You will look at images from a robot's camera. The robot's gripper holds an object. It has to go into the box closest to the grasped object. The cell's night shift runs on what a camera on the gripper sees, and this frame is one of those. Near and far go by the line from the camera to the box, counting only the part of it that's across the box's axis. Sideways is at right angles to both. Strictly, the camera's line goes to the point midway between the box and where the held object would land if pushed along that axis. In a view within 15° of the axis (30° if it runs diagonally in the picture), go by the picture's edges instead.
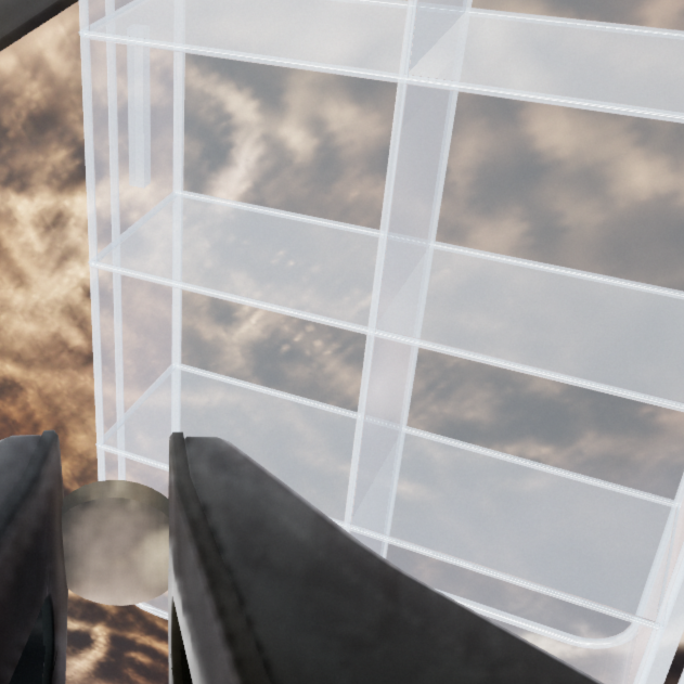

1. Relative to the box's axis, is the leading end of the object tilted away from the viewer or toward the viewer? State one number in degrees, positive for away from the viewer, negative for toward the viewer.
18
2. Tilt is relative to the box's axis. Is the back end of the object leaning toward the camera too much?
Yes
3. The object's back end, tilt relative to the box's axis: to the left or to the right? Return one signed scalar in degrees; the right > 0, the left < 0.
20
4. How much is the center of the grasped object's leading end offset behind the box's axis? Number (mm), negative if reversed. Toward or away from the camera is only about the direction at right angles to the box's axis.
15.7
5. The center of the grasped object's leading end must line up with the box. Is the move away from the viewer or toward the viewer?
toward
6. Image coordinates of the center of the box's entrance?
x=227, y=183
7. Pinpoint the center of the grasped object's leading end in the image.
x=118, y=526
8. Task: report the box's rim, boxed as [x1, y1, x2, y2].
[86, 38, 398, 327]
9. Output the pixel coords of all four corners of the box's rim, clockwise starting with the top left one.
x=86, y=38, x=398, y=82, x=368, y=327, x=94, y=261
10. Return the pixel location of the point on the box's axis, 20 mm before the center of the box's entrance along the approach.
x=127, y=275
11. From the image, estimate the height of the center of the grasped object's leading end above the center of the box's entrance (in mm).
27.3
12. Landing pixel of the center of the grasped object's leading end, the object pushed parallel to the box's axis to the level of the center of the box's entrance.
x=243, y=371
